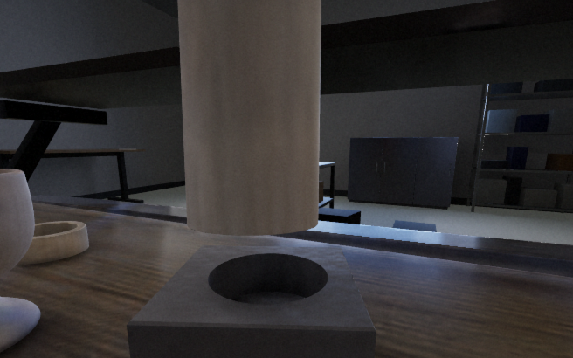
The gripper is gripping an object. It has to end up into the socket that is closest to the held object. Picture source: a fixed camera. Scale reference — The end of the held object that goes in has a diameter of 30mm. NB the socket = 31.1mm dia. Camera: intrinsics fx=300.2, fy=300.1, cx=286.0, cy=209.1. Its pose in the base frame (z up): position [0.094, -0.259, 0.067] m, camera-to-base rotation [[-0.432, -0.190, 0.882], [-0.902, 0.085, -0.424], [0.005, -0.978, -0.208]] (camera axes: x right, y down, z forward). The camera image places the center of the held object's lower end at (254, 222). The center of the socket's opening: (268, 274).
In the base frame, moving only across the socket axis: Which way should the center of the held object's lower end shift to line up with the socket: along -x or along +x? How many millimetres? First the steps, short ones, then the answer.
Move right ≈ 3.4 mm, along [-0.35, -0.93, 0.00]
Move to the far side ≈ 5.2 mm, along [0.93, -0.35, 0.00]
x: 3.4 × -0.35 + 5.2 × 0.93 = 3.6 mm
So: 3.6 mm +x
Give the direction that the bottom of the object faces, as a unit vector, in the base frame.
[-0.07, 0.04, -1.00]
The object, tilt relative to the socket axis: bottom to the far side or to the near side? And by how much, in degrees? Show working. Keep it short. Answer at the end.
Bottom at (254, 222)
30 mm back along its center line: (252, 89)
If it were straight, that would be at (251, 86)
The difference has a component of 2.1 px to the far side
At about 0.86 px/mm, that's 2.1 / 0.86 = 2.4 mm
Its back end leans asin(2.4 / 30) = 5° that way, so its bottom points to the near side
So: 5° to the near side
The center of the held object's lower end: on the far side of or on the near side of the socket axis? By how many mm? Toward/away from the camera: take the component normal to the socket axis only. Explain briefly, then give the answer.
Bottom at (254, 222), socket at (268, 274)
Gap along the axis ≈ 15.5 mm
Pushed straight in, it lands at (255, 283)
Its miss has a component of 8.8 px to the near side
Scale that way ≈ 1.69 px/mm
Offset = 8.8 / 1.69 = 5.2 mm
So: 5.2 mm to the near side
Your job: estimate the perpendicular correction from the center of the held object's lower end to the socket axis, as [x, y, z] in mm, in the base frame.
[3.7, -5.1, 0.0]
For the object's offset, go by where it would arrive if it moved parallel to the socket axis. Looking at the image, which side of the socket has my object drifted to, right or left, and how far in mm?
Left, 3.4 mm
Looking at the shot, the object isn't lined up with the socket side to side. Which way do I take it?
Right
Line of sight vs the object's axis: 80°
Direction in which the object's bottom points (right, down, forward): [0.00, 0.99, 0.13]
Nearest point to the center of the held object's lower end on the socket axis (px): (268, 216)
